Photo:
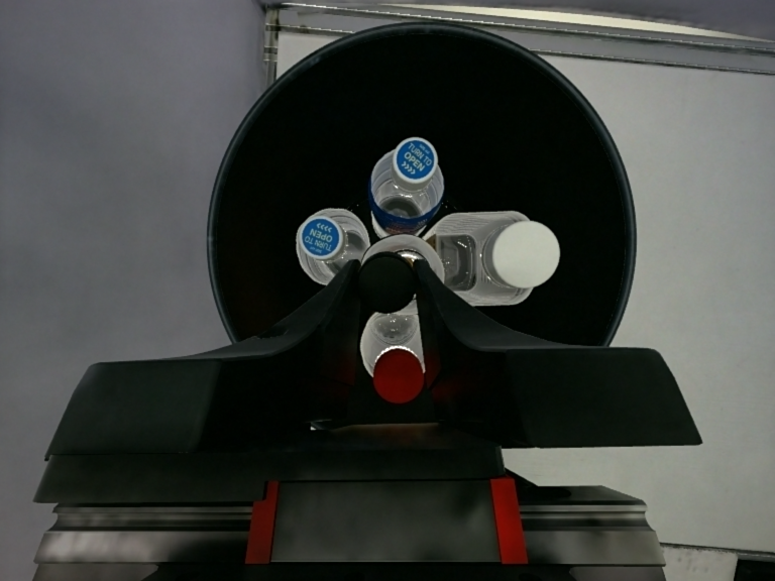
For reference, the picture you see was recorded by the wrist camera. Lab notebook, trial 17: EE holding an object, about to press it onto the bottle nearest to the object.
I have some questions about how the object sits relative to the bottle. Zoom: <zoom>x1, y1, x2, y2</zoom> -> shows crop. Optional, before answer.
<zoom>310, 210, 440, 340</zoom>
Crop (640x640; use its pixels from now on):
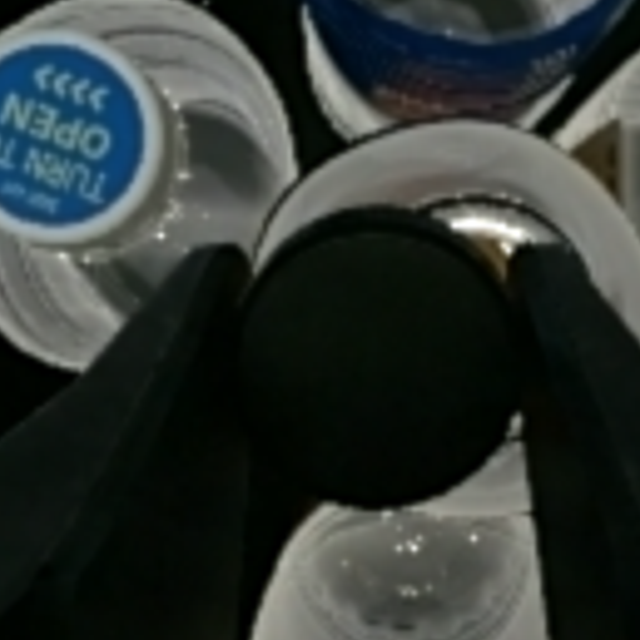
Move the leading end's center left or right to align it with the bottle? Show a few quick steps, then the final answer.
Leading end at (378, 346), bottle at (477, 325)
Gap along the axis ≈ 8.8 mm
Pushed straight on, it lands at (379, 343)
Its miss has a component of 98.8 px left
Scale that way ≈ 8.89 px/mm
Offset = 98.8 / 8.89 = 11.1 mm
So: right
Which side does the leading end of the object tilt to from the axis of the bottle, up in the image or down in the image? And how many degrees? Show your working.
Leading end at (378, 346)
10 mm back along its center line: (375, 369)
If it were straight, that would be at (377, 349)
The difference has a component of 19.4 px down in the image
At about 10.12 px/mm, that's 19.4 / 10.12 = 1.9 mm
Its back end leans asin(1.9 / 10) = 11° that way, so its leading end points up in the image
So: 11° up
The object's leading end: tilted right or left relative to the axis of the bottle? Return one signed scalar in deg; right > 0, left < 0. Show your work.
Leading end at (378, 346)
10 mm back along its center line: (375, 369)
If it were straight, that would be at (377, 349)
The difference has a component of 1.7 px left
At about 10.12 px/mm, that's 1.7 / 10.12 = 0.2 mm
Its back end leans asin(0.2 / 10) = 1° that way, so its leading end points right
So: 1
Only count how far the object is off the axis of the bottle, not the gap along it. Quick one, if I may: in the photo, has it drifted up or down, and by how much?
Down, 2.1 mm
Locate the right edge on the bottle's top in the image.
(588, 325)
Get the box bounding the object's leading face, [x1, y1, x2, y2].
[236, 203, 520, 481]
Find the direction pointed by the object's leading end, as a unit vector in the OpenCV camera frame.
[0.02, -0.26, 0.96]
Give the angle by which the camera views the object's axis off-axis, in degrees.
13
